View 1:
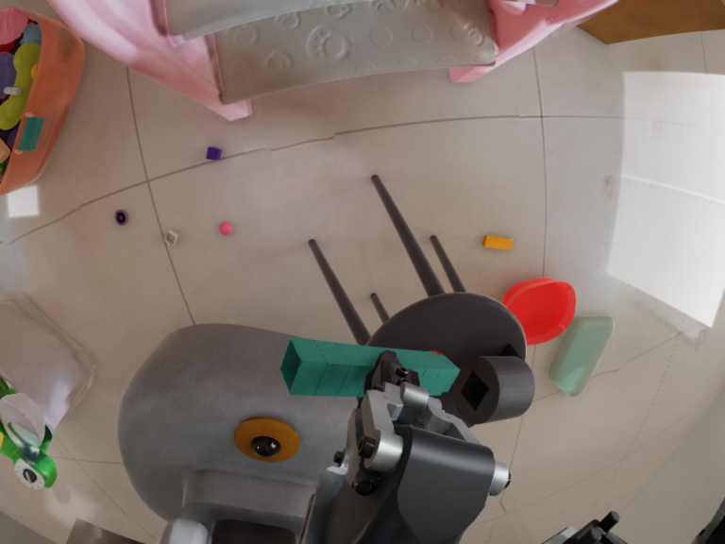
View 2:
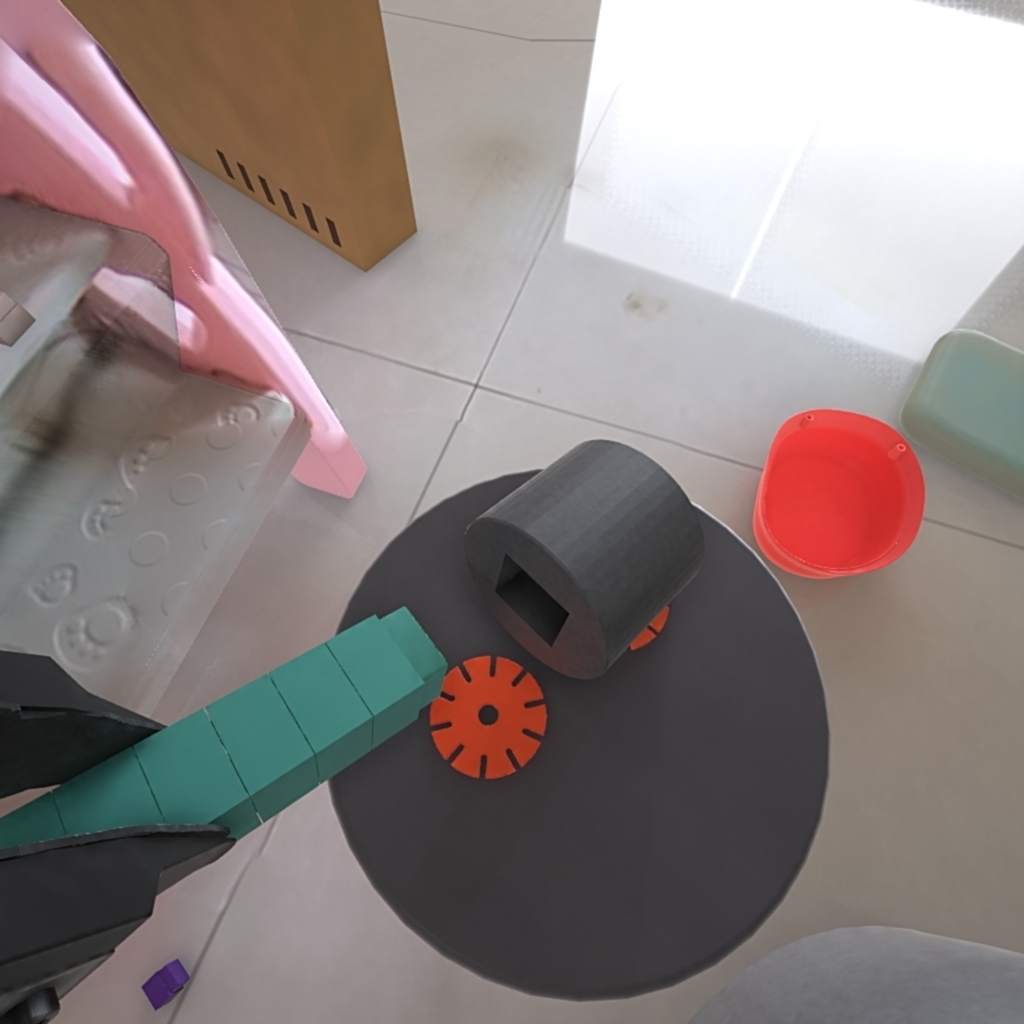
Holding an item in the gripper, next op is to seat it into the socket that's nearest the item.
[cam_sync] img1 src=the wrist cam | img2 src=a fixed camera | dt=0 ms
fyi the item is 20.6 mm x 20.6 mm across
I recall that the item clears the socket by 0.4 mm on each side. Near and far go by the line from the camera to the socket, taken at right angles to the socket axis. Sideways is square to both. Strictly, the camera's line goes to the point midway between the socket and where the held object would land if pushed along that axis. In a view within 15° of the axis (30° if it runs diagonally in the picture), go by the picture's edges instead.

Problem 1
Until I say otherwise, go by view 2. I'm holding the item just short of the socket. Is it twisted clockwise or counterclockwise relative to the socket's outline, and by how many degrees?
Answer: Counterclockwise, 3 degrees.
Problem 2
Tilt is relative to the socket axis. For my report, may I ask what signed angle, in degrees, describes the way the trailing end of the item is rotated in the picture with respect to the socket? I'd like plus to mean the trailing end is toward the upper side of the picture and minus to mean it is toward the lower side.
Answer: +8°
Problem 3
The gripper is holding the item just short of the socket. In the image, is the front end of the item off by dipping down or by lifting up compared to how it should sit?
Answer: down
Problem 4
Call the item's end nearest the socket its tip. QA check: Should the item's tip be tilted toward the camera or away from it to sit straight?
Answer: The tip should be tilted 5° toward the camera.
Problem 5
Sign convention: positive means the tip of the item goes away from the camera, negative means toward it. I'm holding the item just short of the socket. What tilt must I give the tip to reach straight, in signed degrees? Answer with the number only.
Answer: -5
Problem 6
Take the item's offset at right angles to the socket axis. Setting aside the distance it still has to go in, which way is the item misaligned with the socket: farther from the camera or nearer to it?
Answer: Farther
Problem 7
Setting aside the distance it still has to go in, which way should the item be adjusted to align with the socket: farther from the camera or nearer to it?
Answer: Nearer
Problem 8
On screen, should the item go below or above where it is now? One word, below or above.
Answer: below
